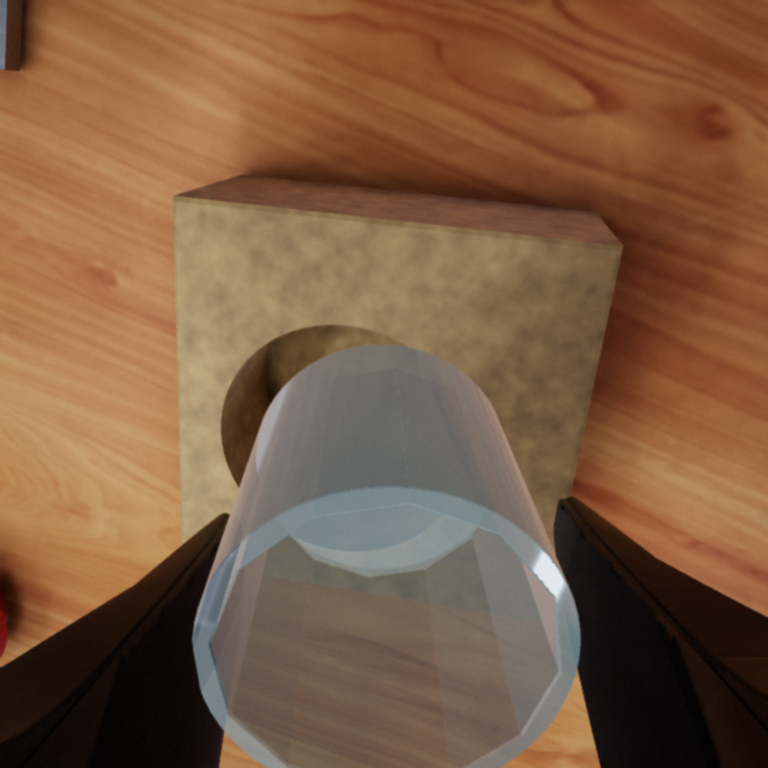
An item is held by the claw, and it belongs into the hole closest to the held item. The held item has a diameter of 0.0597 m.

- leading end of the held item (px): (380, 463)
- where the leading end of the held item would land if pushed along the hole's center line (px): (385, 447)

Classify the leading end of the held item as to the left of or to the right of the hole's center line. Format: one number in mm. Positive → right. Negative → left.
11

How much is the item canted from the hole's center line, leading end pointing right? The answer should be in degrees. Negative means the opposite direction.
-8.7

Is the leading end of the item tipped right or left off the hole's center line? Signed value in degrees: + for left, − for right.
8.7
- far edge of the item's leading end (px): (342, 563)
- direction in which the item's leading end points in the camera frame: [-0.02, -0.35, 0.93]

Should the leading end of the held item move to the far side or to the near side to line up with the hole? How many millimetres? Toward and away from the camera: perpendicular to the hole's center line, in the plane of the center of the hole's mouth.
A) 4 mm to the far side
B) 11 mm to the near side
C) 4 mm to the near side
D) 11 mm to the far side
A

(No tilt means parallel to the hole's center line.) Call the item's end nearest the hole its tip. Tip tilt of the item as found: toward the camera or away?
As found, the tip is tilted 4.1° away from the camera.
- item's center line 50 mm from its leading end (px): (385, 594)
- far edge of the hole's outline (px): (305, 542)
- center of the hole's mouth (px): (341, 445)
